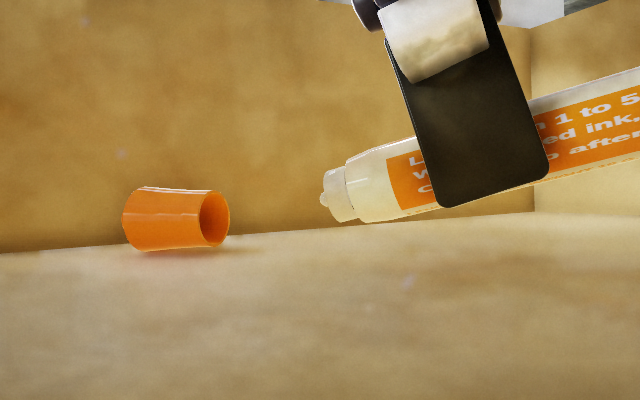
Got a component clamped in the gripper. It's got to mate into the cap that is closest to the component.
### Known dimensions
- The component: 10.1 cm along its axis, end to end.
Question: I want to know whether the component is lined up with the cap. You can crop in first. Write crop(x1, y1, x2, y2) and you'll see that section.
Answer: crop(150, 0, 540, 390)
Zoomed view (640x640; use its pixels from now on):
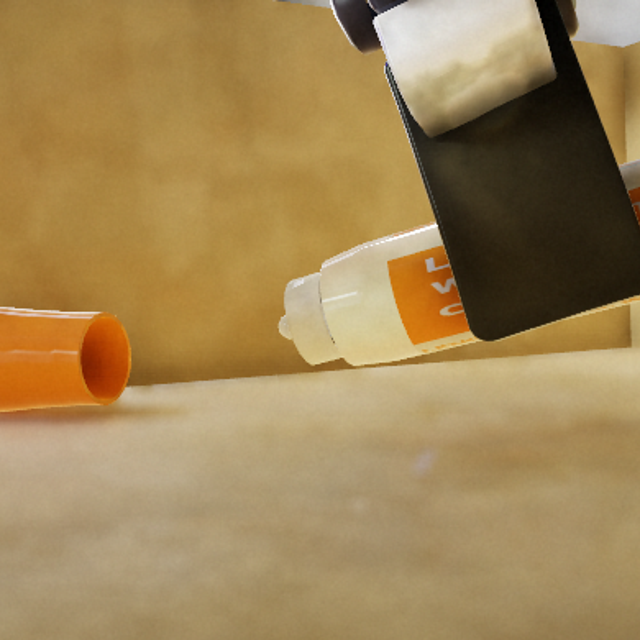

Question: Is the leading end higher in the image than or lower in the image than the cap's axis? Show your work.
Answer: Leading end at (279, 329), cap at (105, 358)
Gap along the axis ≈ 32.9 mm
Pushed straight in, it lands at (92, 333)
Its miss has a component of 25.6 px up in the image
Scale that way ≈ 6.1 px/mm
Offset = 25.6 / 6.1 = 4.2 mm
Final answer: higher

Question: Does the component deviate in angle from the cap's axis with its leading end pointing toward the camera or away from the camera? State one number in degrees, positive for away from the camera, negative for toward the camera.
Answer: 0

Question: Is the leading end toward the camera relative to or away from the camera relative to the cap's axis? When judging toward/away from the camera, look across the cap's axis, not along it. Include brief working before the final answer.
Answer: Leading end at (279, 329), cap at (105, 358)
Gap along the axis ≈ 32.9 mm
Pushed straight in, it lands at (92, 333)
Its miss has a component of 13.1 px toward the camera
Scale that way ≈ 3.54 px/mm
Offset = 13.1 / 3.54 = 3.7 mm
Final answer: toward

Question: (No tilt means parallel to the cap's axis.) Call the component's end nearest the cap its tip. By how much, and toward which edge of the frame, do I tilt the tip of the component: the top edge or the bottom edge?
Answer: 13° toward the top edge

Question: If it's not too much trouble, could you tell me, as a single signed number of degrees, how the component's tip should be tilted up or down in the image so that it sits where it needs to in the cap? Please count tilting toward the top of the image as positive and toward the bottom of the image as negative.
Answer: +13°
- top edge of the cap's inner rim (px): (105, 316)
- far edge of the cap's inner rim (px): (129, 357)
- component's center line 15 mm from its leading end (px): (375, 303)
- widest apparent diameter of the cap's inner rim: 84 px
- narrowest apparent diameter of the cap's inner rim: 48 px
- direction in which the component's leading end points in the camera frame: [-0.90, 0.25, 0.37]
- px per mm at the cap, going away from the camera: 3.5
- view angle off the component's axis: 68°
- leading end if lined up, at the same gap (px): (289, 357)
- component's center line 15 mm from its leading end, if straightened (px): (378, 327)
